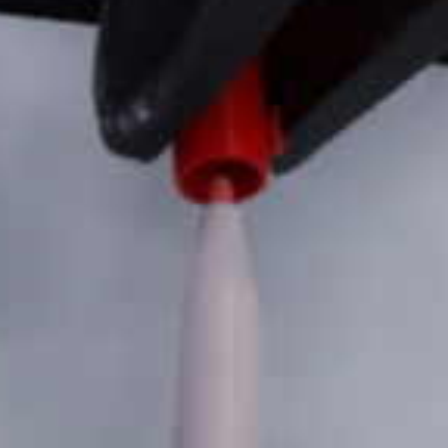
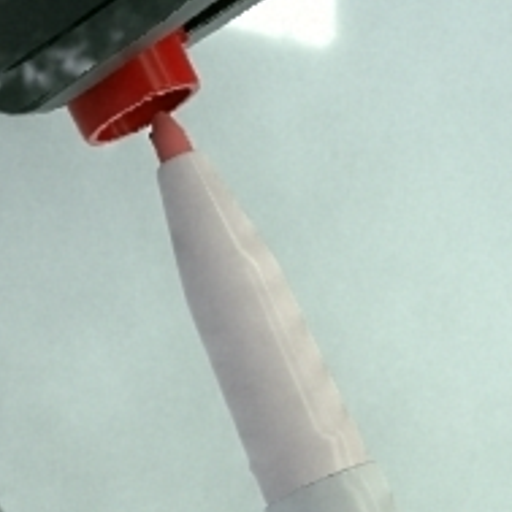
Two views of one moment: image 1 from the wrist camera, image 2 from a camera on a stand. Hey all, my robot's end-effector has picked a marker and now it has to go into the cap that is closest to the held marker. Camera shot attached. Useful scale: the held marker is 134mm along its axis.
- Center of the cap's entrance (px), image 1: [222, 181]
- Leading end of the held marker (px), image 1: [221, 177]
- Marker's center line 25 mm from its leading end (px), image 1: [218, 394]
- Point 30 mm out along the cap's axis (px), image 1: [241, 439]
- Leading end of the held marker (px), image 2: [158, 113]
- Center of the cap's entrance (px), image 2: [143, 114]
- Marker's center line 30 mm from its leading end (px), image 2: [305, 454]
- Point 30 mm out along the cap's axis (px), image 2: [311, 442]
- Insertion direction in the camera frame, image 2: [-0.46, -0.89, 0.02]
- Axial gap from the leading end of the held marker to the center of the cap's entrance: 0.09 cm
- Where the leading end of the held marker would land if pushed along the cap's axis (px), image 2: [153, 104]
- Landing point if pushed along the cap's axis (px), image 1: [221, 170]
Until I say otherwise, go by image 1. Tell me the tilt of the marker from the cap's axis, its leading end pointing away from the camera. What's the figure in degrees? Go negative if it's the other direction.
+0.6
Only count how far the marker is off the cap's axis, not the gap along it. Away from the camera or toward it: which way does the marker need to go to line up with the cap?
away
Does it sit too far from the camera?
No.
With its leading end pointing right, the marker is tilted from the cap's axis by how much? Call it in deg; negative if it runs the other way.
+4.6
